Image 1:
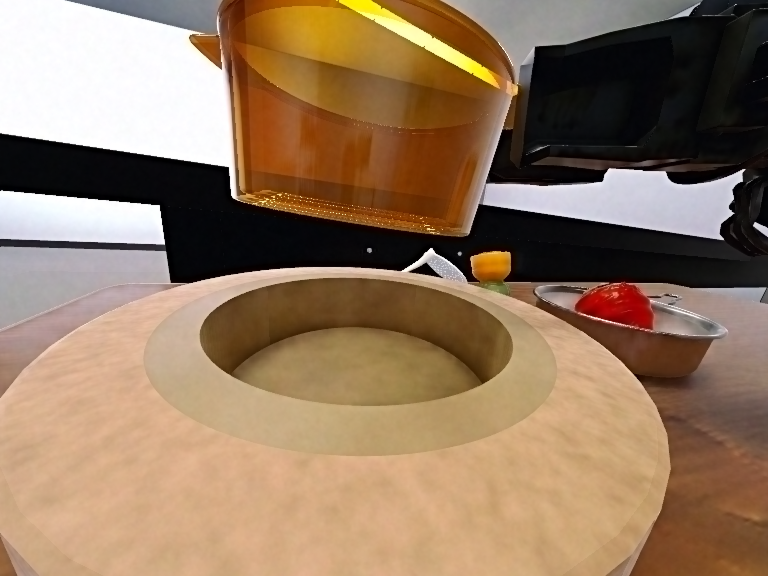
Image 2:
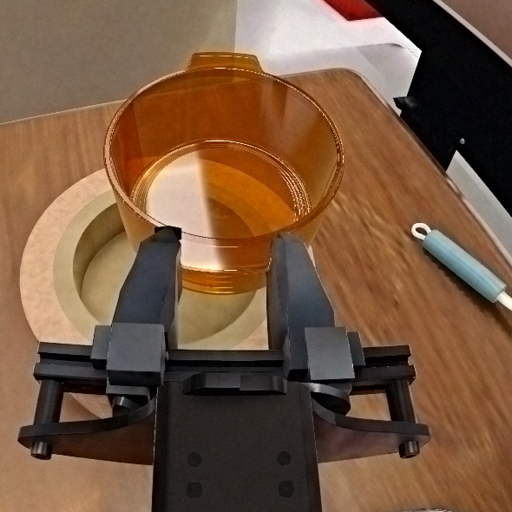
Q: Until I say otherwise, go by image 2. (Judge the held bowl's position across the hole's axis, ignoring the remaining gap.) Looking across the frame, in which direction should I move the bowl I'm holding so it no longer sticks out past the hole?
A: To the left.

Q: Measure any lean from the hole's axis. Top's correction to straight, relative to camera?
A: 5° away from the camera.

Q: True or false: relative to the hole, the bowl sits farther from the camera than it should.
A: True

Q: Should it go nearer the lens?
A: Yes

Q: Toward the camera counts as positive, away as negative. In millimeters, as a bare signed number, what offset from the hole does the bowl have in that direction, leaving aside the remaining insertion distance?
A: -6.3
